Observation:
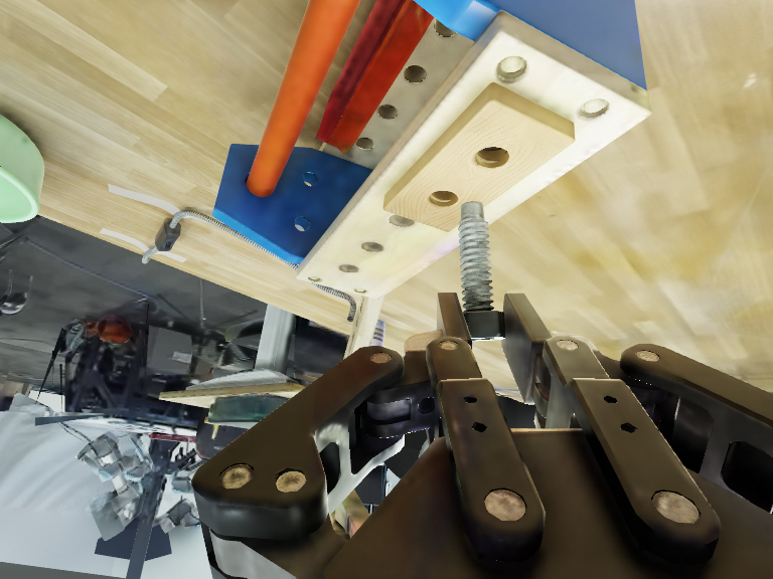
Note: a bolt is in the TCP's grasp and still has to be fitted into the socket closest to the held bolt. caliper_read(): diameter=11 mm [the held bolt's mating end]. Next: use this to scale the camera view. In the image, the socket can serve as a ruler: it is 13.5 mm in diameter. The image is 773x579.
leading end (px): (471, 204)
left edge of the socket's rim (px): (474, 158)
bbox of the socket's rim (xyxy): [475, 147, 509, 168]
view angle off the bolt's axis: 71°
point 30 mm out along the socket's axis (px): (491, 222)
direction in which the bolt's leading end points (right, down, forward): [-0.03, -0.98, 0.17]
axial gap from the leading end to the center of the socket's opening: 25.3 mm
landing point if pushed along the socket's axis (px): (473, 149)
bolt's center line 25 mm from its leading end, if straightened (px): (469, 264)
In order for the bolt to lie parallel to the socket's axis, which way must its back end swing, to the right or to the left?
left
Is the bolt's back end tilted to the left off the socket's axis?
no
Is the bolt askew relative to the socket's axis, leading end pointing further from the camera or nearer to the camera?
nearer
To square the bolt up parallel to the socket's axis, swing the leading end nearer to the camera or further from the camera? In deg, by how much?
13° further
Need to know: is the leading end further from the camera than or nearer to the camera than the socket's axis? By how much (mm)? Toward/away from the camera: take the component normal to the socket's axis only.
5.7 mm nearer
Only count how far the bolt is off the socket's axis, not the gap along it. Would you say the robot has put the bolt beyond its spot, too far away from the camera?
No
